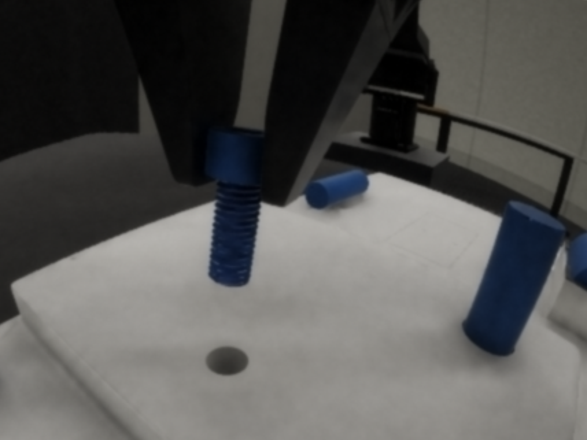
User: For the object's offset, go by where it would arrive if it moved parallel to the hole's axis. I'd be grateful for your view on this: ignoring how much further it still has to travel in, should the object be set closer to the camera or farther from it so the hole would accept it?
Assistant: closer
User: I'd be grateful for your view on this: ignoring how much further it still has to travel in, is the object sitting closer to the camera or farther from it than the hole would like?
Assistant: farther
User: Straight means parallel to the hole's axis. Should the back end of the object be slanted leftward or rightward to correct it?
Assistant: It should be slanted leftward.
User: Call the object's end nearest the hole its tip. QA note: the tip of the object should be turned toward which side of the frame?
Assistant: Right
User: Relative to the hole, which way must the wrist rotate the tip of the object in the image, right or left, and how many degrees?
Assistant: Right, 6 degrees
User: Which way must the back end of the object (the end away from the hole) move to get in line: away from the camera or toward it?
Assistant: Toward it
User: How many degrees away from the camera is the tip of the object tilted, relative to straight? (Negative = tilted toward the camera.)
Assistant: -2°
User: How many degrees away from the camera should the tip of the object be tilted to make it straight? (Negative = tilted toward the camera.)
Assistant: 2°
